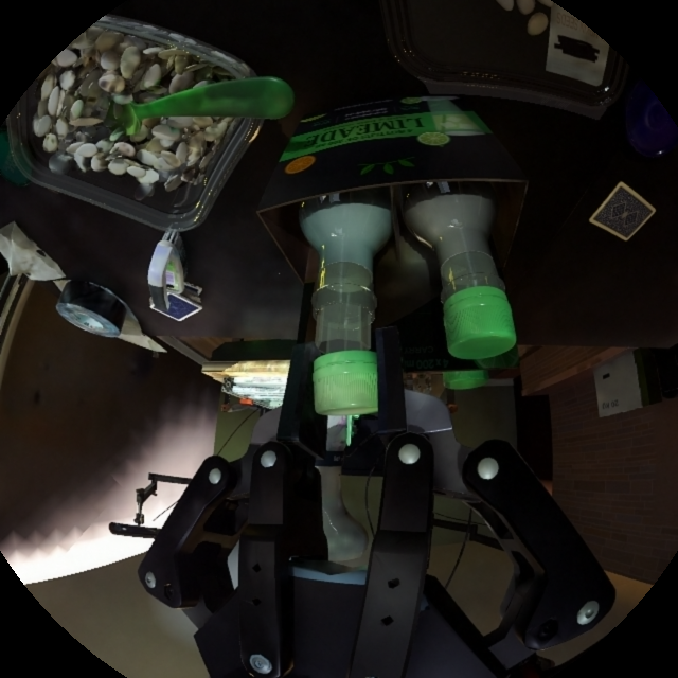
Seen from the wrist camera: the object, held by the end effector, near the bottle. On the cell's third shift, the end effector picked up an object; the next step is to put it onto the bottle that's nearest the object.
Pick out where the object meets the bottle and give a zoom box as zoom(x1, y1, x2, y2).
zoom(280, 290, 430, 440)
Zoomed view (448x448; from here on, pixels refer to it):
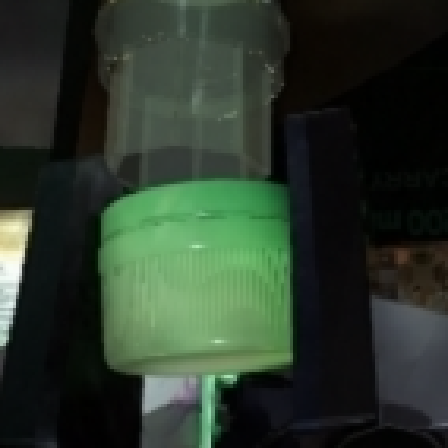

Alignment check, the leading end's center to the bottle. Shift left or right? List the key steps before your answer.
Leading end at (206, 214), bottle at (186, 174)
Gap along the axis ≈ 5.6 mm
Pushed straight on, it lands at (208, 170)
Its miss has a component of 21.8 px right
Scale that way ≈ 8.22 px/mm
Offset = 21.8 / 8.22 = 2.7 mm
Answer: Left

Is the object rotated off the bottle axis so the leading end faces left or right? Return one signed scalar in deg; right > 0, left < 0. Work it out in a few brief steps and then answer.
Leading end at (206, 214)
10 mm back along its center line: (212, 297)
If it were straight, that would be at (203, 297)
The difference has a component of 8.8 px right
At about 8.72 px/mm, that's 8.8 / 8.72 = 1.0 mm
Its tail end leans asin(1.0 / 10) = 6° that way, so its leading end points left
Answer: -6
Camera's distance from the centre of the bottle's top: 10.1 cm
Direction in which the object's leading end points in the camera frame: [-0.05, -0.93, 0.37]
